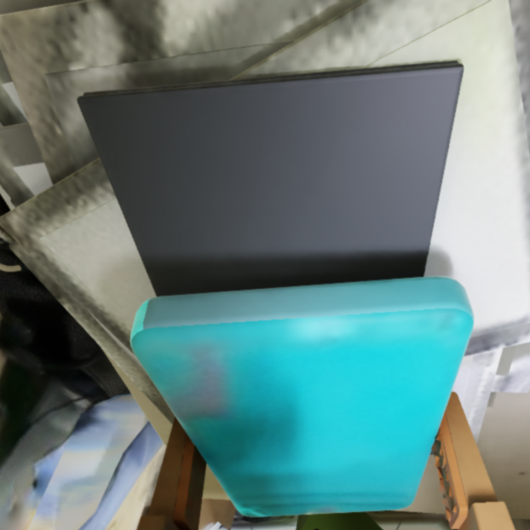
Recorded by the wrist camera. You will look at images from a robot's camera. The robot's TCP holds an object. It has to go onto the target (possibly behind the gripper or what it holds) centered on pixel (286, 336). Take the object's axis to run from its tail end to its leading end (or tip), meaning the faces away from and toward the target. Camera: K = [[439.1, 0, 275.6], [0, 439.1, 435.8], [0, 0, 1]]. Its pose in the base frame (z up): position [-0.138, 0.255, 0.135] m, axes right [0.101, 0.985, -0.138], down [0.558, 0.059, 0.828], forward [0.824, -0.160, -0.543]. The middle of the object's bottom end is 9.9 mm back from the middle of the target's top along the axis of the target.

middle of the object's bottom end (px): (313,418)
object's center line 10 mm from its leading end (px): (314,447)
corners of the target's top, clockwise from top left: (71,96), (468,62), (391,453), (214,443)
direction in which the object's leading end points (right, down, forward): [0.01, -0.87, 0.50]
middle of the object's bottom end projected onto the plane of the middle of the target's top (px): (316,393)
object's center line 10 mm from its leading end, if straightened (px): (310,446)
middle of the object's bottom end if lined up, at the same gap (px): (281,362)
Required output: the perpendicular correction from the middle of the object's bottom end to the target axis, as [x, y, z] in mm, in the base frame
[-24.1, -7.7, 0.0]
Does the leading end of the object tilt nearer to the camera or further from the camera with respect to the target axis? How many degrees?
nearer, 3 degrees
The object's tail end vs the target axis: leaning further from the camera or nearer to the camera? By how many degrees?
further, 3 degrees
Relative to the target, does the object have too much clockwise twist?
No.
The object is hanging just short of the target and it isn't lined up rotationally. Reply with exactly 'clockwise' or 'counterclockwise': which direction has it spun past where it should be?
counterclockwise
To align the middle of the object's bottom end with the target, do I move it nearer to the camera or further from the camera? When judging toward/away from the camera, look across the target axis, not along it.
nearer
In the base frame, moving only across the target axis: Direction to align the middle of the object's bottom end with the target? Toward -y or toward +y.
-y
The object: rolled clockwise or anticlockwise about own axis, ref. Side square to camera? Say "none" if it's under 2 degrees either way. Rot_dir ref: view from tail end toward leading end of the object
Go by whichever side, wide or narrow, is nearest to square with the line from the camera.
anticlockwise
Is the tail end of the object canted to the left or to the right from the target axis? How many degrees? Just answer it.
right, 7 degrees
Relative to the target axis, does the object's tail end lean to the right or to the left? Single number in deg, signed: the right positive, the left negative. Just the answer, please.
7
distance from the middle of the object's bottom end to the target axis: 0.0254 m
